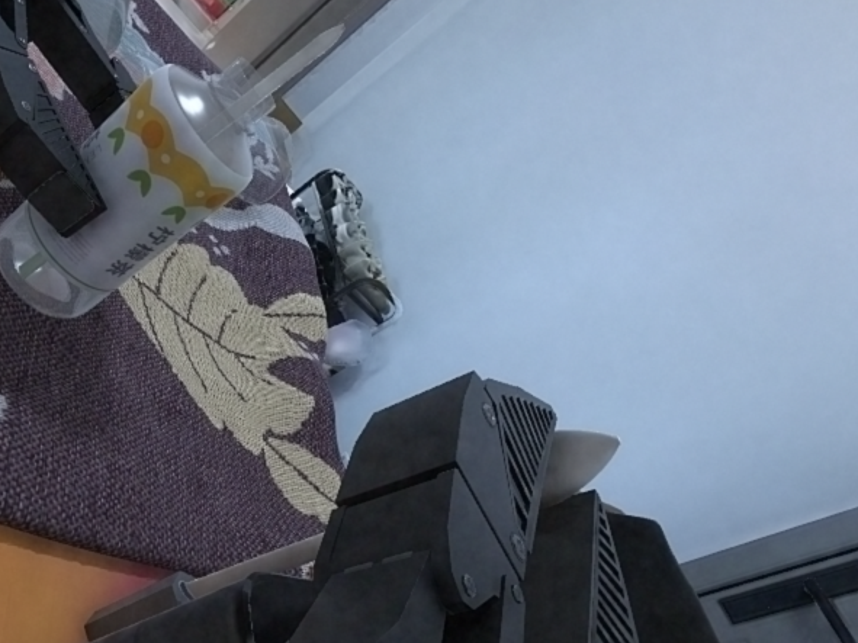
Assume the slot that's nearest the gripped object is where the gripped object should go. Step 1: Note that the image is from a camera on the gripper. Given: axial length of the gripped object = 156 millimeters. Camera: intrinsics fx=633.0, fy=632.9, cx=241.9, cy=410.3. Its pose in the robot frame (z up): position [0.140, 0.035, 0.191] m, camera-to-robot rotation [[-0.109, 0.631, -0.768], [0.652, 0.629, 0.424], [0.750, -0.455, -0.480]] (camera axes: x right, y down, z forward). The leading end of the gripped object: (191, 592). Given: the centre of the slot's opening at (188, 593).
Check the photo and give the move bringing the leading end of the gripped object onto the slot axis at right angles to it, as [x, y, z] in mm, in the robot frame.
[-3.9, 3.5, 0.0]
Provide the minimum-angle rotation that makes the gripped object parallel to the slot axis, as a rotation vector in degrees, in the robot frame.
[-1, -5, 0]
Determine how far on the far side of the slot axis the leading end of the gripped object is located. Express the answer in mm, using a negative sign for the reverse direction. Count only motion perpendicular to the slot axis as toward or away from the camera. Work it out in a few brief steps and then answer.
Leading end at (191, 592), slot at (188, 593)
Gap along the axis ≈ 6.0 mm
Pushed straight in, it lands at (180, 597)
Its miss has a component of 8.8 px towards the camera
Scale that way ≈ 1.69 px/mm
Offset = 8.8 / 1.69 = 5.2 mm
So: -5.2
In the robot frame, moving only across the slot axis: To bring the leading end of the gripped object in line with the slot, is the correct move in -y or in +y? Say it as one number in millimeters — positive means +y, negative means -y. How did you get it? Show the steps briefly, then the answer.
Move down in the image ≈ -0.2 mm, along [0.69, 0.72, 0.00]
Move away from the camera ≈ 5.2 mm, along [-0.72, 0.69, 0.00]
y: -0.2 × 0.72 + 5.2 × 0.69 = 3.4 mm
So: 3.4
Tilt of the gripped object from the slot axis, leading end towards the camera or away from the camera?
Away
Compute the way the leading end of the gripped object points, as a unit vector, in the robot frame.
[-0.09, 0.01, -1.00]
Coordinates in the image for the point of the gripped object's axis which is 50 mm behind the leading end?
(291, 556)
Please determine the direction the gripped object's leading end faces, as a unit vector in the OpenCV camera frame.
[-0.73, 0.40, 0.55]
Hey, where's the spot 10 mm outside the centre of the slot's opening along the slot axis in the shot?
(206, 584)
